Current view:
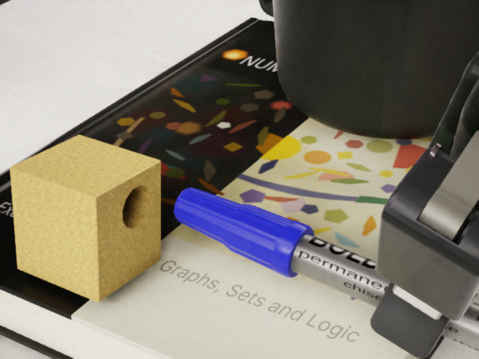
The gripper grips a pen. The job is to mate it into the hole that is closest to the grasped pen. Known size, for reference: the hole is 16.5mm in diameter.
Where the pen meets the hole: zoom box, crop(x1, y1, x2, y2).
crop(90, 100, 320, 330)
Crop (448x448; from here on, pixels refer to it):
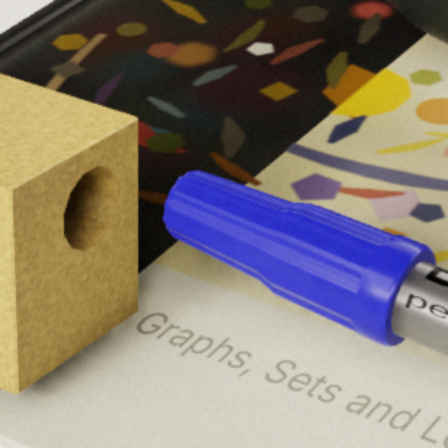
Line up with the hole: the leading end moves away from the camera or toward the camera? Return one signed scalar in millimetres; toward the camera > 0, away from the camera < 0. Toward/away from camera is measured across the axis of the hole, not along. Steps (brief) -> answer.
Leading end at (181, 200), hole at (91, 208)
Gap along the axis ≈ 15.1 mm
Pushed straight in, it lands at (117, 179)
Its miss has a component of 15.3 px away from the camera
Scale that way ≈ 2.87 px/mm
Offset = 15.3 / 2.87 = 5.3 mm
Answer: 5.3
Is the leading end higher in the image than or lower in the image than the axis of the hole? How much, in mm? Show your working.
Leading end at (181, 200), hole at (91, 208)
Gap along the axis ≈ 15.1 mm
Pushed straight in, it lands at (117, 179)
Its miss has a component of 36.2 px up in the image
Scale that way ≈ 5.23 px/mm
Offset = 36.2 / 5.23 = 6.9 mm
Answer: higher, 6.9 mm
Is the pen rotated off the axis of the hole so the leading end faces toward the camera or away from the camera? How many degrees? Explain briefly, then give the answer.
If it were straight, the pen would be seen about 59° from end-on
It's seen about 63° from end-on
Its rear end leans 63 - 59 = 4° away from the camera, so its leading end points toward the camera
Answer: toward, 4°
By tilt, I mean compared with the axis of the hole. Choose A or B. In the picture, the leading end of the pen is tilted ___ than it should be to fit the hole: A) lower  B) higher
B
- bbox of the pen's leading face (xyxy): [160, 167, 201, 233]
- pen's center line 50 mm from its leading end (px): (410, 297)
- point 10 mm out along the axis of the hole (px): (133, 223)
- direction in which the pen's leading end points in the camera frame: [-0.84, -0.34, 0.42]
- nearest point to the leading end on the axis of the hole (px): (155, 231)
